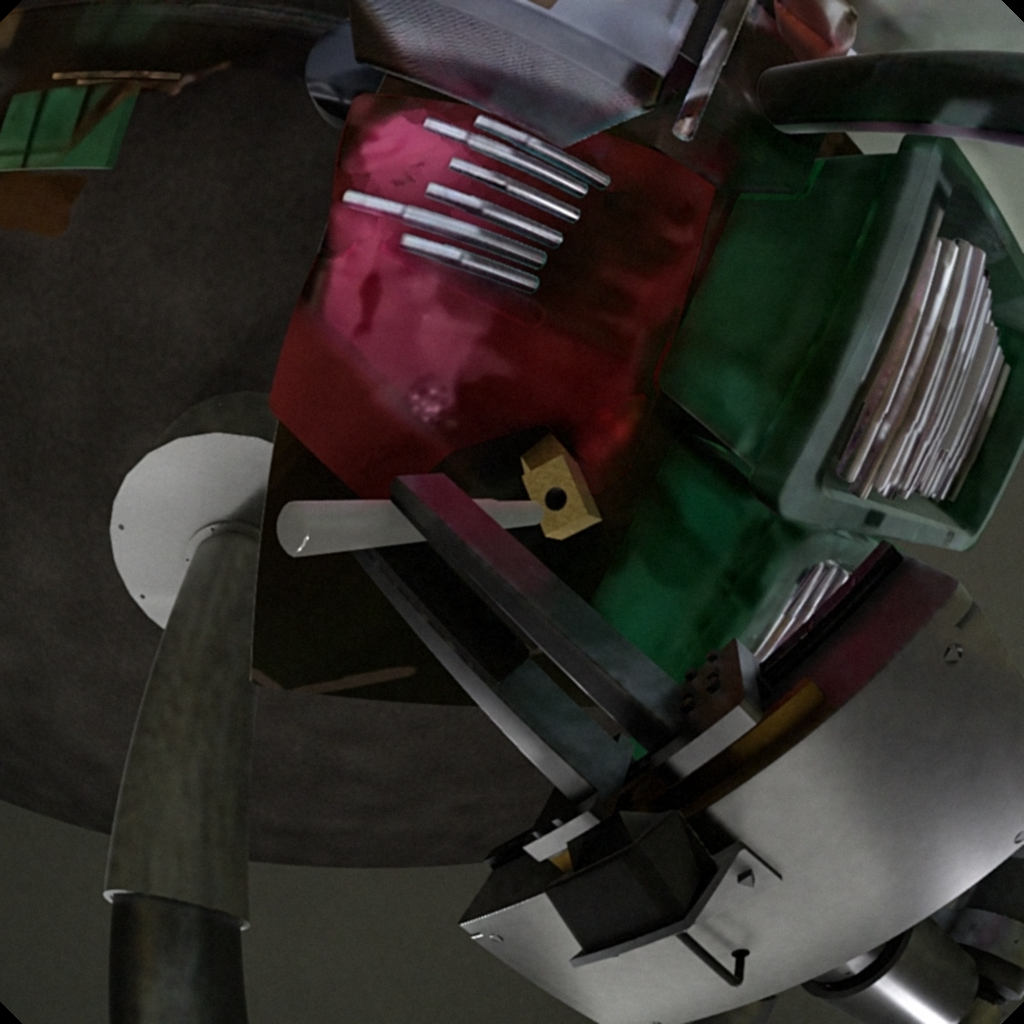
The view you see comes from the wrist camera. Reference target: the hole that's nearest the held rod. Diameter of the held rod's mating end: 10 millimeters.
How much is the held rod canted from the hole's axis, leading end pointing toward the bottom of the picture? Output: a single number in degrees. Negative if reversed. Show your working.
Leading end at (534, 512)
50 mm back along its center line: (472, 517)
If it were straight, that would be at (472, 494)
The difference has a component of 21.0 px toward the bottom of the picture
At about 3.04 px/mm, that's 21.0 / 3.04 = 6.9 mm
Its tail end leans asin(6.9 / 50) = 8° that way, so its leading end points toward the top of the picture
Answer: -8
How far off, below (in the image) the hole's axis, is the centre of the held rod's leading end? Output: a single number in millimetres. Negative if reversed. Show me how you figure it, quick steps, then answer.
Leading end at (534, 512), hole at (555, 499)
Gap along the axis ≈ 25.9 mm
Pushed straight in, it lands at (556, 519)
Its miss has a component of 19.0 px toward the bottom of the picture
Scale that way ≈ 2.13 px/mm
Offset = 19.0 / 2.13 = 8.9 mm
Answer: 8.9
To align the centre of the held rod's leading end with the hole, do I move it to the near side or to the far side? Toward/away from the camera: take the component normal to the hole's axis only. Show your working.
Leading end at (534, 512), hole at (555, 499)
Gap along the axis ≈ 25.9 mm
Pushed straight in, it lands at (556, 519)
Its miss has a component of 7.6 px to the near side
Scale that way ≈ 1.97 px/mm
Offset = 7.6 / 1.97 = 3.9 mm
Answer: far side
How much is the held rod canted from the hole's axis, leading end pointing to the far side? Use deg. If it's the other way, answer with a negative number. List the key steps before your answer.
Leading end at (534, 512)
50 mm back along its center line: (472, 517)
If it were straight, that would be at (472, 494)
The difference has a component of 6.6 px to the near side
At about 2.58 px/mm, that's 6.6 / 2.58 = 2.6 mm
Its tail end leans asin(2.6 / 50) = 3° that way, so its leading end points to the far side
Answer: 3
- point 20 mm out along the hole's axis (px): (538, 492)
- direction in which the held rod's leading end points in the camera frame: [0.44, -0.03, 0.90]
